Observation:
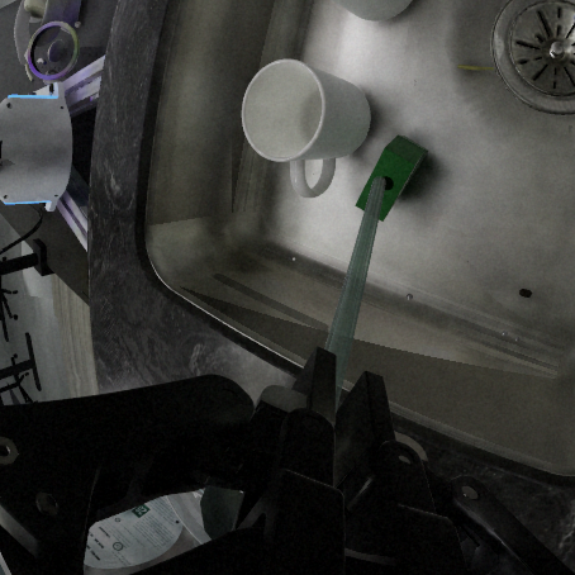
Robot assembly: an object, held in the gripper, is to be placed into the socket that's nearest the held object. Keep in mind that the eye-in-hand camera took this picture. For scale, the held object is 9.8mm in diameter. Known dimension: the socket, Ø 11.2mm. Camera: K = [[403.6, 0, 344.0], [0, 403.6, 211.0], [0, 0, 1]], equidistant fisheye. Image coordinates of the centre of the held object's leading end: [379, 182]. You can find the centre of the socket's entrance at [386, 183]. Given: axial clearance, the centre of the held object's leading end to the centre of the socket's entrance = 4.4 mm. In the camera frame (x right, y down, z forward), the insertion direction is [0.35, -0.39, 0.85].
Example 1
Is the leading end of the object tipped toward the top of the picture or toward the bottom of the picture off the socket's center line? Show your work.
Leading end at [379, 182]
50 mm back along its center line: [372, 211]
If it were straight, that would be at [357, 208]
The difference has a component of 1.9 px toward the bottom of the picture
At about 1.44 px/mm, that's 1.9 / 1.44 = 1.3 mm
Its tail end leans asin(1.3 / 50) = 1° that way, so its leading end points toward the top of the picture
=> up

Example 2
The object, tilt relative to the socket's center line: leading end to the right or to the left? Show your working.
Leading end at [379, 182]
50 mm back along its center line: [372, 211]
If it were straight, that would be at [357, 208]
The difference has a component of 14.2 px to the right
At about 1.53 px/mm, that's 14.2 / 1.53 = 9.3 mm
Its tail end leans asin(9.3 / 50) = 11° that way, so its leading end points to the left
=> left
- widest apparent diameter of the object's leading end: 13 px
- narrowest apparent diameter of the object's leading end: 12 px
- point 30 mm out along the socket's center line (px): [375, 198]
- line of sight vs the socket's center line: 25 deg
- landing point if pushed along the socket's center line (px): [380, 180]
